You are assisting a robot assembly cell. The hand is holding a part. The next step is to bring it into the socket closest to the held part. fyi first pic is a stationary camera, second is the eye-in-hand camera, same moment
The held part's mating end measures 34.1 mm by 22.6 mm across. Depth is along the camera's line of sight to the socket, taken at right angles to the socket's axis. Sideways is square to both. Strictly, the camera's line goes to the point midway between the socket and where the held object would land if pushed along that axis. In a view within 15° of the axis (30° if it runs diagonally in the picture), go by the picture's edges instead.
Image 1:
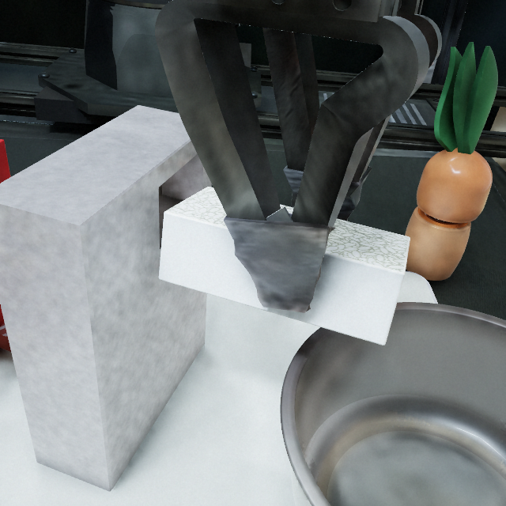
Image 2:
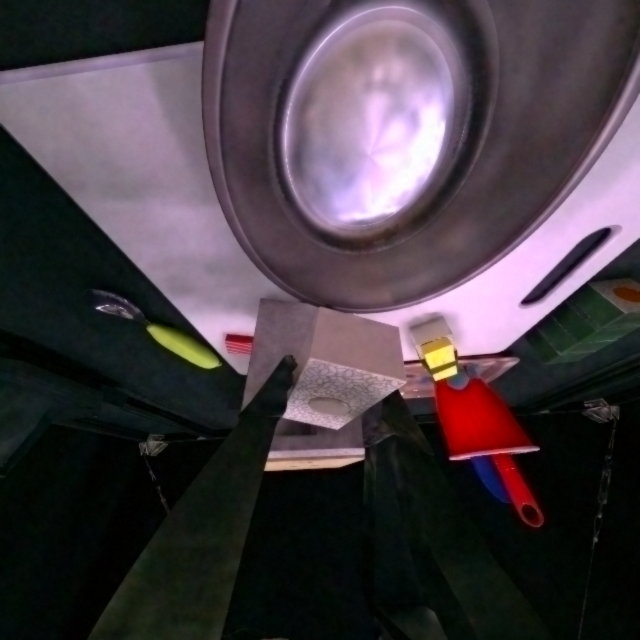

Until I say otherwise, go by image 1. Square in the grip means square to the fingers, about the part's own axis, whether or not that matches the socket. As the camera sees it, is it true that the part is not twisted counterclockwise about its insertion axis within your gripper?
Yes

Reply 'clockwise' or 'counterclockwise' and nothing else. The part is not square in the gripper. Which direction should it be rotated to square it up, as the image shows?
counterclockwise

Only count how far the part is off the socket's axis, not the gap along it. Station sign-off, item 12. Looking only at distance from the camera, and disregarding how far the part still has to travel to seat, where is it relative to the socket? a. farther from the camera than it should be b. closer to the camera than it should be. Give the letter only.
b

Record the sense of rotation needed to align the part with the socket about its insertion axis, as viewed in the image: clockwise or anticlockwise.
anticlockwise

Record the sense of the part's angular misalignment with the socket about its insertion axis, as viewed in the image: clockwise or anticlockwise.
clockwise

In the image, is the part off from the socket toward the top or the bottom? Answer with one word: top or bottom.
bottom

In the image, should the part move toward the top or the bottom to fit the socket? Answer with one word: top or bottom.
top
